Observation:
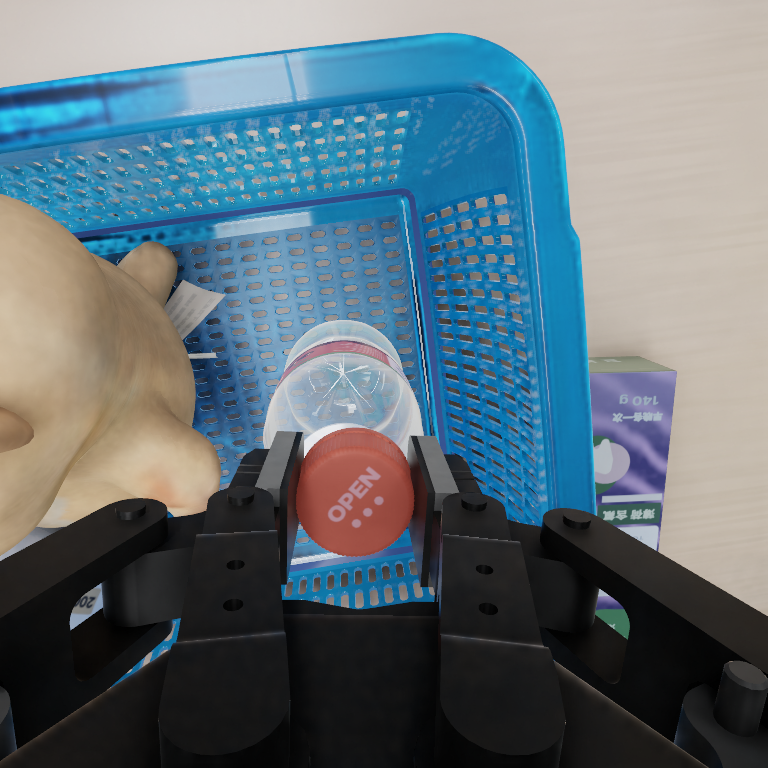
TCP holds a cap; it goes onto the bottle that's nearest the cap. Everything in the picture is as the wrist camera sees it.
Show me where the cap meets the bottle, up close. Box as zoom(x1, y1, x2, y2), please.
zoom(230, 310, 480, 560)
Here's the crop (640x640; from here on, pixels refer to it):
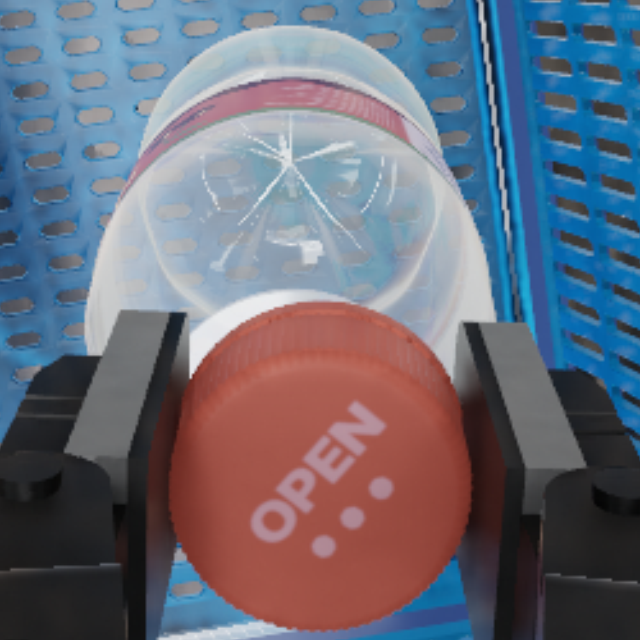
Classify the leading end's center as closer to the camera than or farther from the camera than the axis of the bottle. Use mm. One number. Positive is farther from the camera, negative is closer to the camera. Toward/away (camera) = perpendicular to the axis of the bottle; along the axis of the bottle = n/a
-8
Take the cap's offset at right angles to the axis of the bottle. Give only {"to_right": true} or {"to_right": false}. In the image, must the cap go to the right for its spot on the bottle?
{"to_right": false}
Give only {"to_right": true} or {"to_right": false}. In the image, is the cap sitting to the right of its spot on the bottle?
{"to_right": true}
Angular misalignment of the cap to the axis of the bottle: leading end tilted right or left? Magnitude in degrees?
0.9 deg right
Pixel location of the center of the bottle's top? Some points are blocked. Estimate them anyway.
[293, 424]
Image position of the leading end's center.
[320, 437]
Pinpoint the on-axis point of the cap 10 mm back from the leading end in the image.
[320, 476]
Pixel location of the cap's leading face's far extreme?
[323, 569]
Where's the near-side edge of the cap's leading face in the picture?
[317, 299]
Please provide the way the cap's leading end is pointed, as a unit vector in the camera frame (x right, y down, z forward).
[-0.05, -0.21, 0.98]
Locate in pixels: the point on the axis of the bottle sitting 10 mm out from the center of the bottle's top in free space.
[293, 458]
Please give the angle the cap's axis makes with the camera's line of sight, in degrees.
21.5
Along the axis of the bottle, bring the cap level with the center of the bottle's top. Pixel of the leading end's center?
[316, 362]
